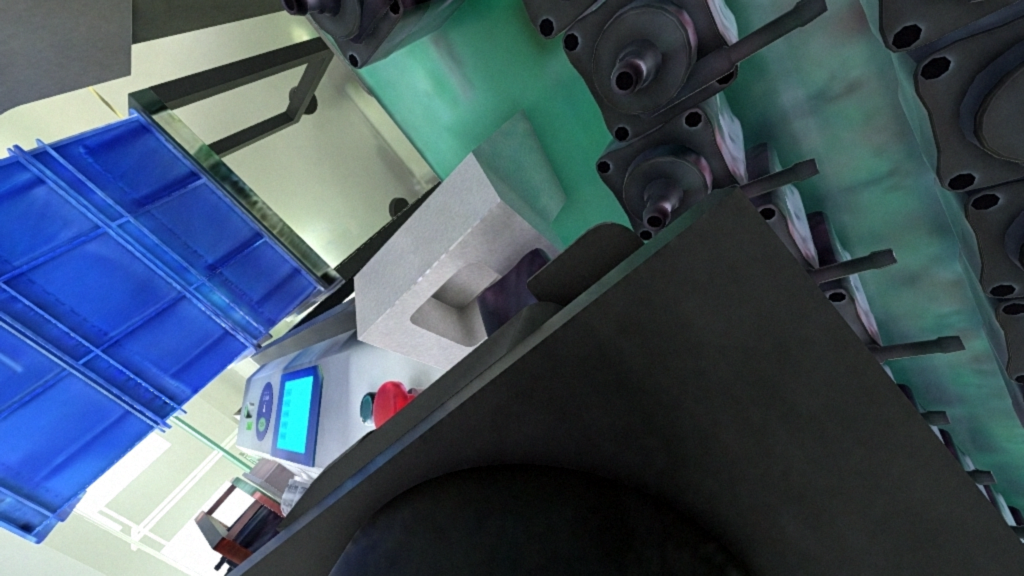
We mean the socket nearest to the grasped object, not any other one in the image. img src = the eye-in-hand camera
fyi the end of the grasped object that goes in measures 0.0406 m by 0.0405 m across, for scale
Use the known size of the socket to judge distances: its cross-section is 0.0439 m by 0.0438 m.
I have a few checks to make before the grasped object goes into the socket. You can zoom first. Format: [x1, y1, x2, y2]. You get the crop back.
[340, 100, 670, 430]
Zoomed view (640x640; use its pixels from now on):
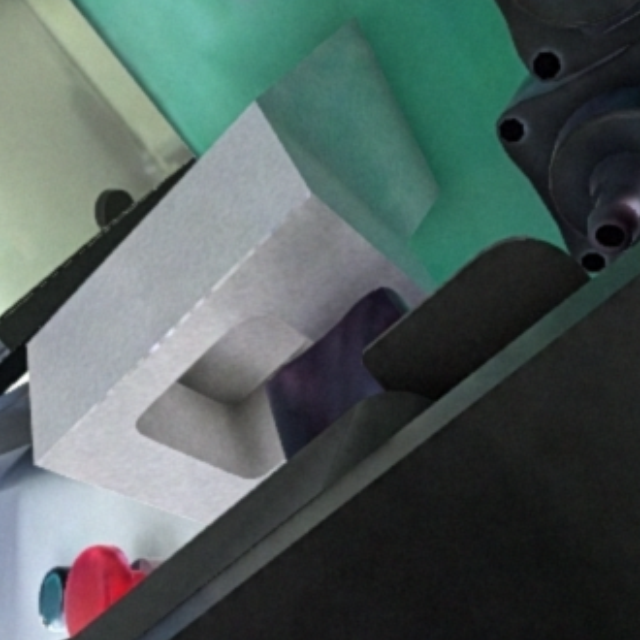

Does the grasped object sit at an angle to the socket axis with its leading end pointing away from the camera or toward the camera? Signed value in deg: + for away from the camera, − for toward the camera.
-3

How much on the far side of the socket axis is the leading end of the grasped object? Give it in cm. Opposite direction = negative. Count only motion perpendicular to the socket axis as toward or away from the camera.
-0.29

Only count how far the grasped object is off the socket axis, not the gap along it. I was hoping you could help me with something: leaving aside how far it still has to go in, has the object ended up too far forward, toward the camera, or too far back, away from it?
forward

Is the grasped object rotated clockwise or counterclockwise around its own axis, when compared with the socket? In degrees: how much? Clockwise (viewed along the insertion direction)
1° clockwise

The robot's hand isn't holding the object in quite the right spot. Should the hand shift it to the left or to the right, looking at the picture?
It should shift it to the left.
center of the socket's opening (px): (255, 404)
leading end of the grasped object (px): (365, 367)
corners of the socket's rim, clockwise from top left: (125, 428), (255, 303), (373, 382), (255, 484)
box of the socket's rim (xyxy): [125, 303, 373, 484]
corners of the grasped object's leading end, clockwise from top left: (255, 387), (381, 277), (465, 349), (351, 439)
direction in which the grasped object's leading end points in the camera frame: [-0.33, -0.68, 0.65]
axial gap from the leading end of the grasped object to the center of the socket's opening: 0.62 cm
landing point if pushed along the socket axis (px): (356, 350)
